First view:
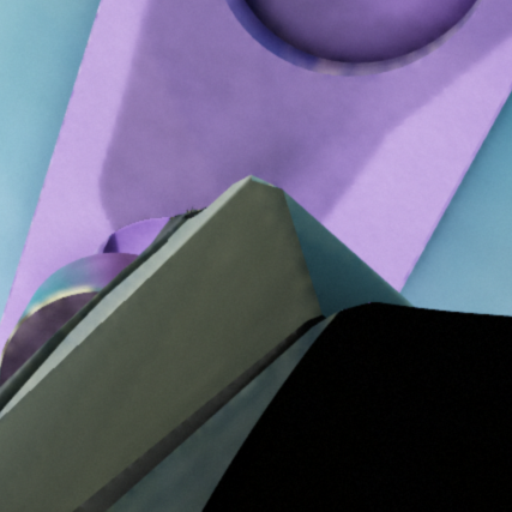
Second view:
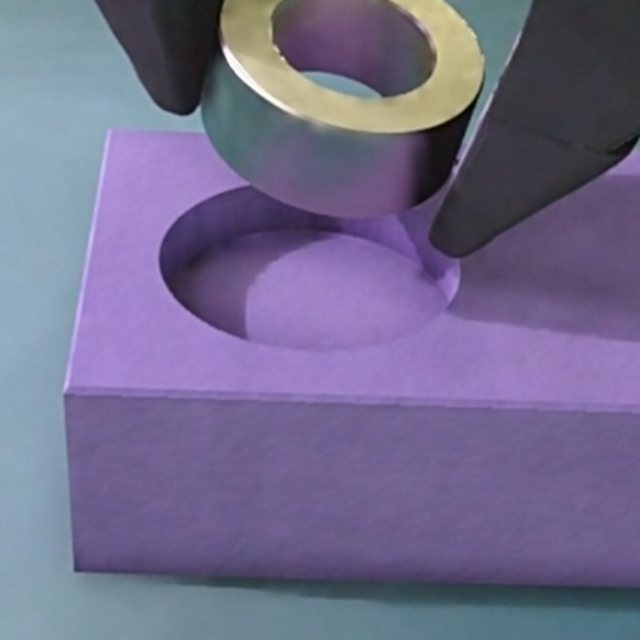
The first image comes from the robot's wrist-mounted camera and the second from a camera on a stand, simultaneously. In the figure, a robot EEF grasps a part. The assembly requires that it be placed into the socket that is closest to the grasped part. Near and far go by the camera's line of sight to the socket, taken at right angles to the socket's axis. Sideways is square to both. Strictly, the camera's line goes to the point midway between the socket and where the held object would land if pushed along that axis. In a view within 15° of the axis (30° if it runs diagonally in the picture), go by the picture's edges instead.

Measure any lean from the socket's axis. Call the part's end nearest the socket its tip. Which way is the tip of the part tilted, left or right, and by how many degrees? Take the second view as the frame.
Left, 9 degrees
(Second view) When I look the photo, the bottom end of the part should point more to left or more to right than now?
right
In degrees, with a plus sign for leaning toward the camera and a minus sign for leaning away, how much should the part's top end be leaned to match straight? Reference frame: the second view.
-11°
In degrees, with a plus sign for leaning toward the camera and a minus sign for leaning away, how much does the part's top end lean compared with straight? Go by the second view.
+11°
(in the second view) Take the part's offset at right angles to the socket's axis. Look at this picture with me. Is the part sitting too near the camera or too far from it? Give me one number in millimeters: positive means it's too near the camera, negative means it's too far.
-4 mm
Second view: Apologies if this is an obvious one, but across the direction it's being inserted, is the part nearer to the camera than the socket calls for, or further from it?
further
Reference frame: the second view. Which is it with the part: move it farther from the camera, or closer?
Move it closer to the camera, 4 mm.
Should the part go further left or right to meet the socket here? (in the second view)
left
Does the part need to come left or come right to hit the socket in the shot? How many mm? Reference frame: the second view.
Left, 1 mm
